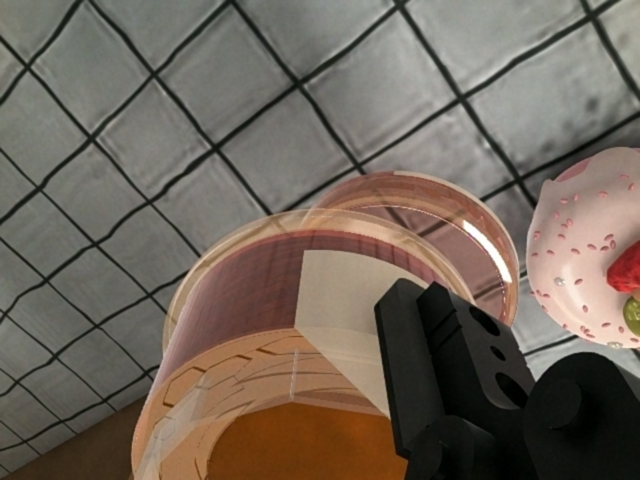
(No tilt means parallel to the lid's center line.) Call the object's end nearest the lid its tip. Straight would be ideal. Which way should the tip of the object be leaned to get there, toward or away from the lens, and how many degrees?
Toward the lens, 9°

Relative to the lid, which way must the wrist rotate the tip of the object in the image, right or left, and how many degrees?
Right, 11 degrees

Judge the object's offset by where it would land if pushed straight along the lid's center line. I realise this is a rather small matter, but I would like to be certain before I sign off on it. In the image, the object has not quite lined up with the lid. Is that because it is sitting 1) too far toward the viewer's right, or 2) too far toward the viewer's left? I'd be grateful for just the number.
2

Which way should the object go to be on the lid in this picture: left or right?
right

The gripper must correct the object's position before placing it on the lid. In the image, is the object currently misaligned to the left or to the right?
To the left

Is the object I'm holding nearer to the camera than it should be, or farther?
It's nearer than it should be.

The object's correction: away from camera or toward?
Away from the camera.
